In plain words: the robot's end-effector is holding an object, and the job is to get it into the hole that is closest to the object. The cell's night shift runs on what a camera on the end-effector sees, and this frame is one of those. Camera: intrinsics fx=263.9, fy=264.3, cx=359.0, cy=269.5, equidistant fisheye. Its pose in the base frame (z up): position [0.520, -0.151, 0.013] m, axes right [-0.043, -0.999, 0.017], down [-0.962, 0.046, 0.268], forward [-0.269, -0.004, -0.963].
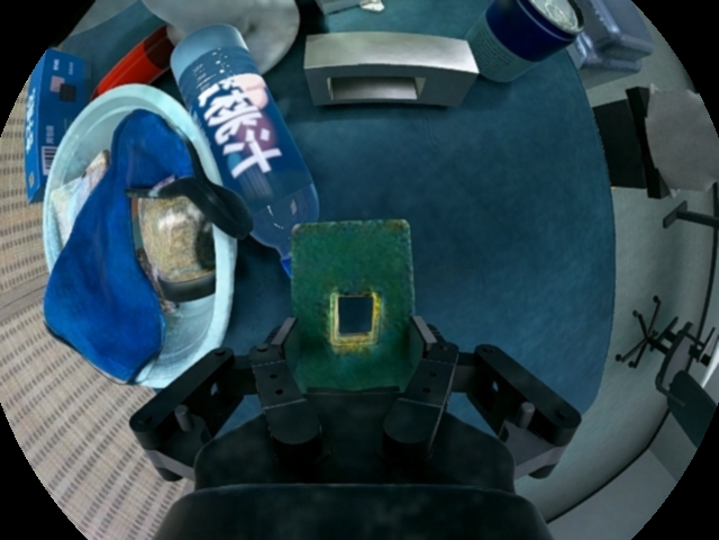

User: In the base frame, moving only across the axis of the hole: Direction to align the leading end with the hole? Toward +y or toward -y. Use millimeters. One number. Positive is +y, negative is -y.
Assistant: -23
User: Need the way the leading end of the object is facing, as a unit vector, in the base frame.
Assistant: [0.94, -0.01, -0.34]
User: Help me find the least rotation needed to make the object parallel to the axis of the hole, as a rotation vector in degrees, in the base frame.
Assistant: [0, -4, 1]
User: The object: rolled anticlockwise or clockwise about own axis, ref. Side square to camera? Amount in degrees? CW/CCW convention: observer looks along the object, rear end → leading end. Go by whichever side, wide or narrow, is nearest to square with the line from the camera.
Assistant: Anticlockwise, 1°
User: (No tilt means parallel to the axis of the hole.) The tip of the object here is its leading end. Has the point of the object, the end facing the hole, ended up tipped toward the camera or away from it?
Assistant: Away from it
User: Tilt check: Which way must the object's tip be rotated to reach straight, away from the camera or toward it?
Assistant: The tip must be rotated 4° toward the camera.
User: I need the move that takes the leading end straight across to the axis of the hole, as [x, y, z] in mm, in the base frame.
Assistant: [-0.1, -22.7, -0.4]
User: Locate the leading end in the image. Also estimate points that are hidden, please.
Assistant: x=351, y=225
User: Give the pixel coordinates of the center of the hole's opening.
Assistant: x=376, y=87
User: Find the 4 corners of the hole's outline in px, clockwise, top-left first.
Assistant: x=326, y=77, x=426, y=78, x=418, y=99, x=330, y=100
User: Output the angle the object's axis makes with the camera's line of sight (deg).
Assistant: 76°
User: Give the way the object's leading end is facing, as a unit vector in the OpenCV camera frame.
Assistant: [-0.03, -1.00, 0.08]
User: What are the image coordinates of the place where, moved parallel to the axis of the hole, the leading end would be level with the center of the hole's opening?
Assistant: x=345, y=88
